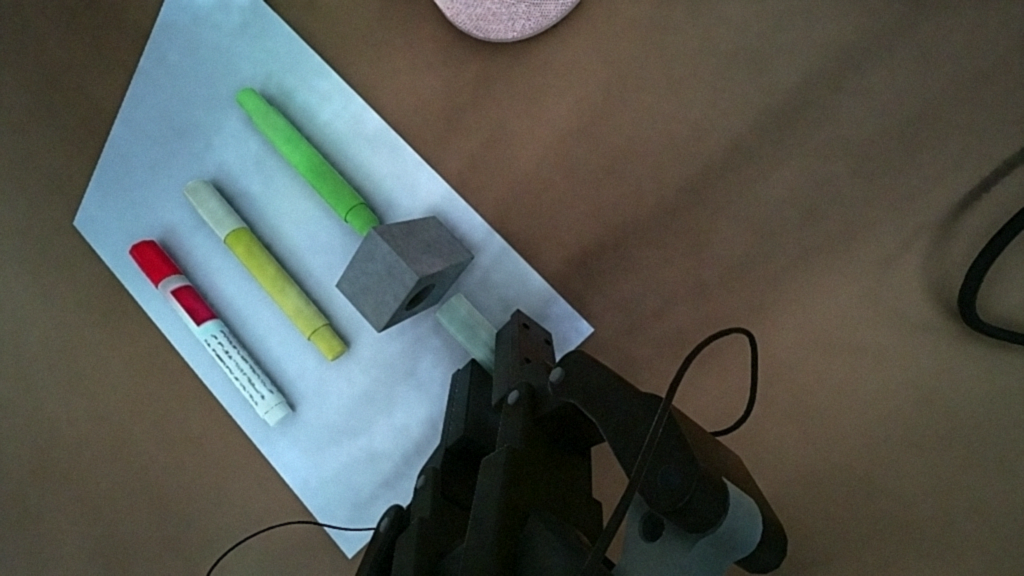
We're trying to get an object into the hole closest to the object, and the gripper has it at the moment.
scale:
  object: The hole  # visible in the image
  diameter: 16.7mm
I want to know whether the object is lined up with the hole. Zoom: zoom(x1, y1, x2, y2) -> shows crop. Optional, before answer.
zoom(390, 200, 550, 360)
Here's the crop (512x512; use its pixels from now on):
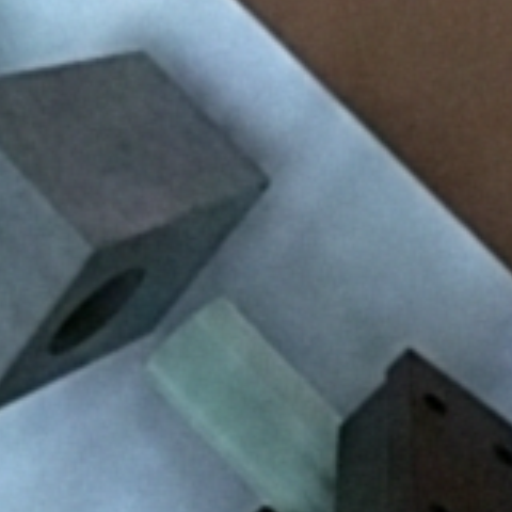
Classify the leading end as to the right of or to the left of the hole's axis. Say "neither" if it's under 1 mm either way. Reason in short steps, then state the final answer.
Leading end at x=184, y=335, hole at x=97, y=311
Gap along the axis ≈ 8.5 mm
Pushed straight in, it lands at x=143, y=292
Its miss has a component of 46.5 px right
Scale that way ≈ 7.41 px/mm
Offset = 46.5 / 7.41 = 6.3 mm
So: right
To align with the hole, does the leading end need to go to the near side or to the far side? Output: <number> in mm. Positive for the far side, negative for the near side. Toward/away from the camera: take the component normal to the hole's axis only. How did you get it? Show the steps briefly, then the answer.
Leading end at x=184, y=335, hole at x=97, y=311
Gap along the axis ≈ 8.5 mm
Pushed straight in, it lands at x=143, y=292
Its miss has a component of 17.1 px to the far side
Scale that way ≈ 1.81 px/mm
Offset = 17.1 / 1.81 = 9.4 mm
So: -9.4
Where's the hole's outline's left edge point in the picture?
x=49, y=354
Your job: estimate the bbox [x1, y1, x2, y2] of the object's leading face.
[143, 297, 224, 373]
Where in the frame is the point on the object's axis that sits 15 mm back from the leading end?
x=258, y=412
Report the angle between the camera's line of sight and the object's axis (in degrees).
81
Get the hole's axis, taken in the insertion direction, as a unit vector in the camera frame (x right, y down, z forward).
[-0.70, -0.71, 0.12]
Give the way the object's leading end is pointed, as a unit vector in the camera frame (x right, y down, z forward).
[-0.70, -0.71, 0.09]
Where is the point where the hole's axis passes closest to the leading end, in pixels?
x=140, y=356
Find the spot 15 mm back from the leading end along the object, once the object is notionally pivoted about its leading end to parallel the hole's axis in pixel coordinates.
x=257, y=412
